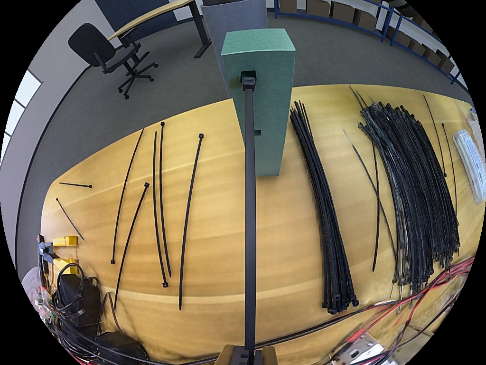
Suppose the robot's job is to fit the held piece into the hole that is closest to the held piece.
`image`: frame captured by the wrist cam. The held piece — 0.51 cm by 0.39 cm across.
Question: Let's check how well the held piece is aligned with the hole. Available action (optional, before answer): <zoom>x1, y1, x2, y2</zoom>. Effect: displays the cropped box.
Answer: <zoom>210, 40, 310, 140</zoom>
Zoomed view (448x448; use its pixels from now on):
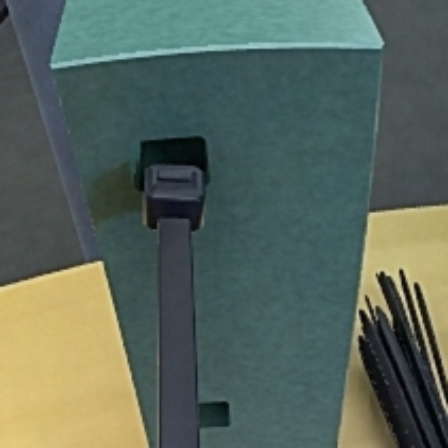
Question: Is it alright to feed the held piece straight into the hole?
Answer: Not yet. Twist the held piece 10° counterclockwise, as seen from its back end. Then push it straight in.
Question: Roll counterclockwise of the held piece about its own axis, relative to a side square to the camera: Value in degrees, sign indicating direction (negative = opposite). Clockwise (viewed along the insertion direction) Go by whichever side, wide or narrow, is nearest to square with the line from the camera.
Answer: -5
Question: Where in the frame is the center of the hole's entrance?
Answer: (169, 164)
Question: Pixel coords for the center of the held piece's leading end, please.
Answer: (173, 179)
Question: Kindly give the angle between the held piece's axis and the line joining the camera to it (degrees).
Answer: 37°
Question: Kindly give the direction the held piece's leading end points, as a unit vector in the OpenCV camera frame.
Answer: [0.00, -0.95, 0.31]
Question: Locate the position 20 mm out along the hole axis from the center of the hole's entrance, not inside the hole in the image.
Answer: (169, 315)
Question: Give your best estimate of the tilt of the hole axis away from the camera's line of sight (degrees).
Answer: 35°
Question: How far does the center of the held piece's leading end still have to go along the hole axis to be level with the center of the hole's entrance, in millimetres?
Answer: 2.5 mm
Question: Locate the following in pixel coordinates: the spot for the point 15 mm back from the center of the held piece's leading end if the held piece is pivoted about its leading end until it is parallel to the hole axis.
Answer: (174, 292)
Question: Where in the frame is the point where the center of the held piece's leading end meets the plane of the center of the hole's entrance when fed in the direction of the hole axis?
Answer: (173, 164)
